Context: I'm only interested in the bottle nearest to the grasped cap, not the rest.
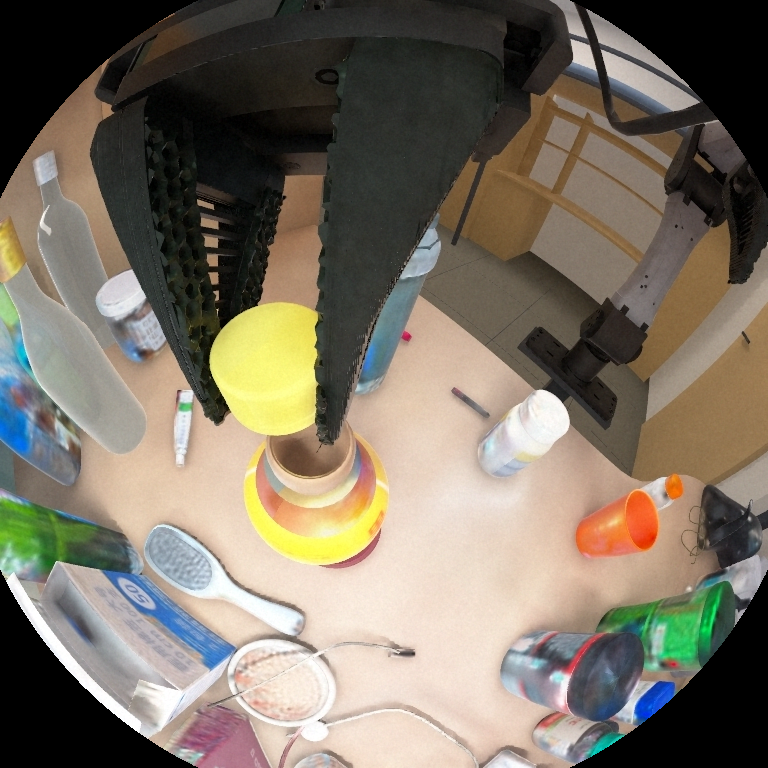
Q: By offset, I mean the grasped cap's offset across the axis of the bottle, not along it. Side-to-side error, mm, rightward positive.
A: -6 mm
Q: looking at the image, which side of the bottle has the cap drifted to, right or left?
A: left
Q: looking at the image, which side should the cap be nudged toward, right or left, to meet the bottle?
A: right
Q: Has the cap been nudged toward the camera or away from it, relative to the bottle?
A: Away from it
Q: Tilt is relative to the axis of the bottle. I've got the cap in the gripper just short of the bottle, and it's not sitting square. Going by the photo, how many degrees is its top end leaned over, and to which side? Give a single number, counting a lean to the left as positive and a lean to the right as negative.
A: 4.3°
